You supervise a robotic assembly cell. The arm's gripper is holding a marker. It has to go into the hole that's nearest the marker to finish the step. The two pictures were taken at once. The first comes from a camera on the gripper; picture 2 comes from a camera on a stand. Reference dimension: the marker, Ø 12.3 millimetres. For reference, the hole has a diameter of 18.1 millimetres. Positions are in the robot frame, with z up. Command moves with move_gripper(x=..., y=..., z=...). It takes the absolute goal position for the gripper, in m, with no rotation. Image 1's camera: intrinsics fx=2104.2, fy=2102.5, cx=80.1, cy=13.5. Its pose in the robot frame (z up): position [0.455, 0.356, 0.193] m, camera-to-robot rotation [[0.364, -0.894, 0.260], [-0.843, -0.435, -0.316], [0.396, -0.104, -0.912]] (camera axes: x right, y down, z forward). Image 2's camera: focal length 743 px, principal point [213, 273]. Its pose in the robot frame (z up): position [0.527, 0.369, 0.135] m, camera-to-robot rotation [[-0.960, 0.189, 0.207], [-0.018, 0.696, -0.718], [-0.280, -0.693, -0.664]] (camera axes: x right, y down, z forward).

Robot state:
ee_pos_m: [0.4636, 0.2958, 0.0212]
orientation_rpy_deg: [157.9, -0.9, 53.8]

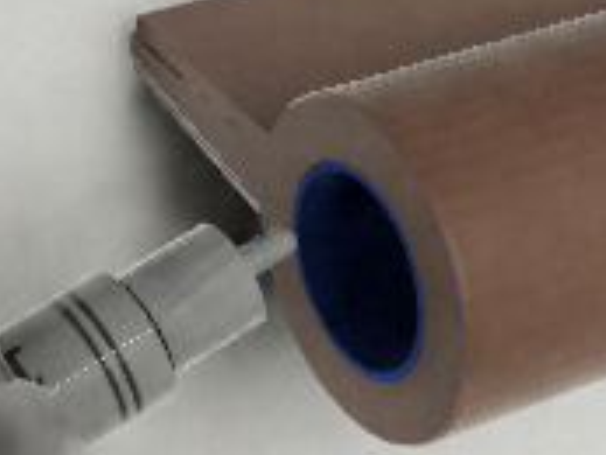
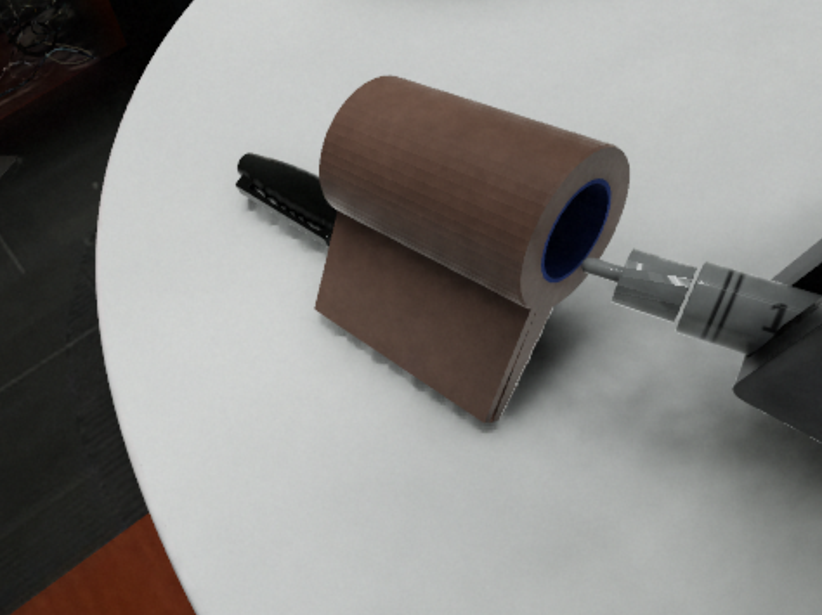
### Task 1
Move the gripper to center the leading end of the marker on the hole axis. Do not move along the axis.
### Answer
move_gripper(x=0.4601, y=0.2930, z=0.0229)

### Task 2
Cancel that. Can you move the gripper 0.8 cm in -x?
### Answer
move_gripper(x=0.4556, y=0.2958, z=0.0212)
